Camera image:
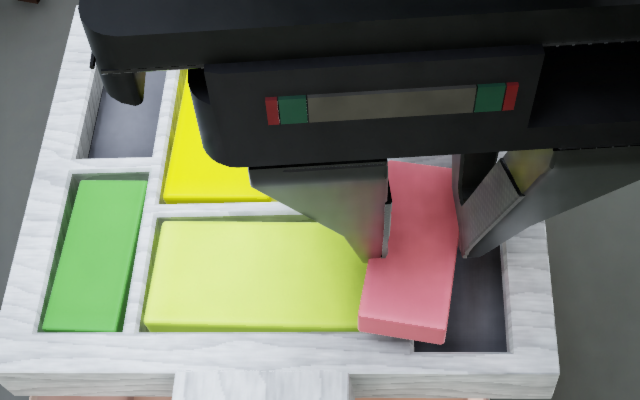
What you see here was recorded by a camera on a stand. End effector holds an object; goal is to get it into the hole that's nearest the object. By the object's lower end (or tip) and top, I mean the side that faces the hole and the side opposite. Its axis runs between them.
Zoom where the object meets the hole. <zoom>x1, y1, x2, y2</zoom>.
<zoom>240, 40, 600, 400</zoom>
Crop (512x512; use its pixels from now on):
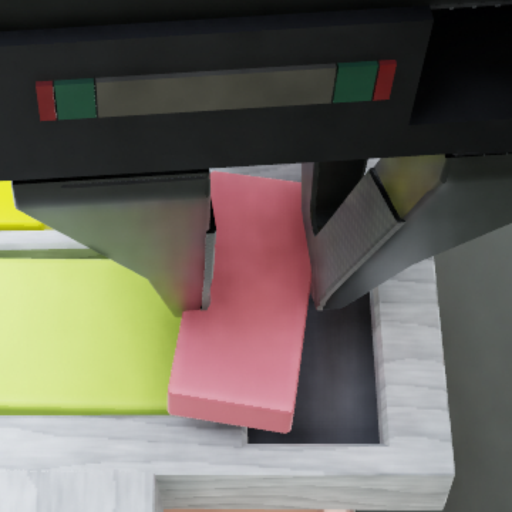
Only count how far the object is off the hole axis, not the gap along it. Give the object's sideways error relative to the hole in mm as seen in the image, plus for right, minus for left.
-10.2 mm
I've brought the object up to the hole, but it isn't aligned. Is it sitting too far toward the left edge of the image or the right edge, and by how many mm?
The left edge, 10.2 mm
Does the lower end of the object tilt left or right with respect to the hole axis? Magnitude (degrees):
Left, 4.2 deg
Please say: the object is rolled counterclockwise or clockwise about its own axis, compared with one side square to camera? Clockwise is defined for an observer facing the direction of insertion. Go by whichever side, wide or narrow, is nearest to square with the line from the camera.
Clockwise
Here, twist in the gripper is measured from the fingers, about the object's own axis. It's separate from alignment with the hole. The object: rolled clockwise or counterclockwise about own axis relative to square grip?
Clockwise
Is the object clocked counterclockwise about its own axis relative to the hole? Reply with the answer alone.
No
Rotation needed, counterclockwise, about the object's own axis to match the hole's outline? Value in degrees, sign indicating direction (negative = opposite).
8.4
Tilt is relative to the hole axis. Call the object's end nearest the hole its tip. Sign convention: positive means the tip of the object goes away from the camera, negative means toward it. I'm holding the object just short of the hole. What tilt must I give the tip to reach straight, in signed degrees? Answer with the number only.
4.4
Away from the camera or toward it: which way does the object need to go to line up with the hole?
away
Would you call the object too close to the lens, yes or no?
Yes
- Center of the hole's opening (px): [309, 312]
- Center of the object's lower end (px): [247, 307]
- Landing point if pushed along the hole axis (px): [247, 322]
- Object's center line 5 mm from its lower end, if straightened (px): [246, 293]
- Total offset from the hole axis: 10.4 mm
